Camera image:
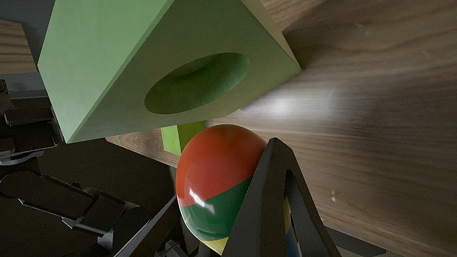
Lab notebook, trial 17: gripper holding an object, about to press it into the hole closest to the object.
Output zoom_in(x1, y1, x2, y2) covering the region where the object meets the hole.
zoom_in(80, 0, 330, 250)
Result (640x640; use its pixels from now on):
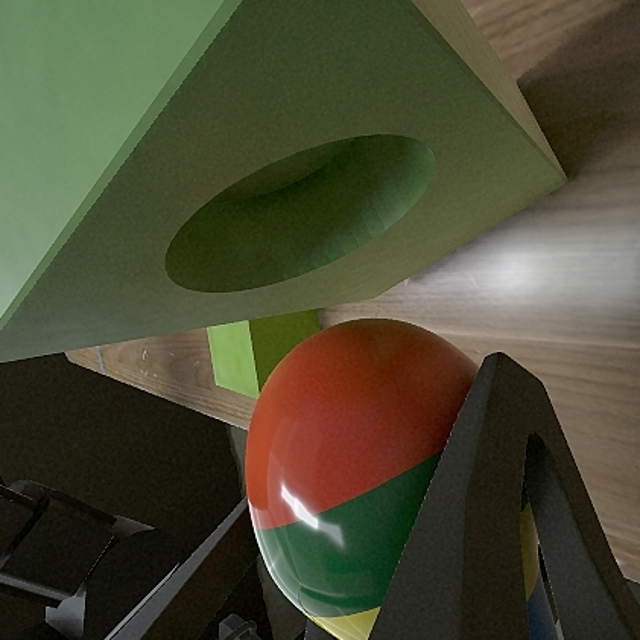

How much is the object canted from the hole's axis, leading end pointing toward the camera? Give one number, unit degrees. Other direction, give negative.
0

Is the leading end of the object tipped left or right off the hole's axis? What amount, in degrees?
1° left

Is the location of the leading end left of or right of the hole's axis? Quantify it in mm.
7 mm left

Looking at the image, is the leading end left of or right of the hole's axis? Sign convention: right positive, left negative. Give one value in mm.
-7

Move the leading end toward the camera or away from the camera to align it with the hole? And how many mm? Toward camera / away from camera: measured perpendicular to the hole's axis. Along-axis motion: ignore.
2 mm toward

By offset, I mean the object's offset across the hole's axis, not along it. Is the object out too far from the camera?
Yes

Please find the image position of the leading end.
(323, 331)

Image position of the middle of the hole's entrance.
(310, 229)

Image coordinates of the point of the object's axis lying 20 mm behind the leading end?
(361, 412)

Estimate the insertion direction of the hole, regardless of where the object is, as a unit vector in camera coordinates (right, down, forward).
[-0.43, -0.90, 0.09]

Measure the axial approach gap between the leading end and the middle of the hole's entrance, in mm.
22

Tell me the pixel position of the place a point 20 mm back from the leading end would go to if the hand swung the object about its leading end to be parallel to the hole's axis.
(360, 412)

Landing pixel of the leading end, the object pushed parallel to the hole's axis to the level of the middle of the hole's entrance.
(283, 244)
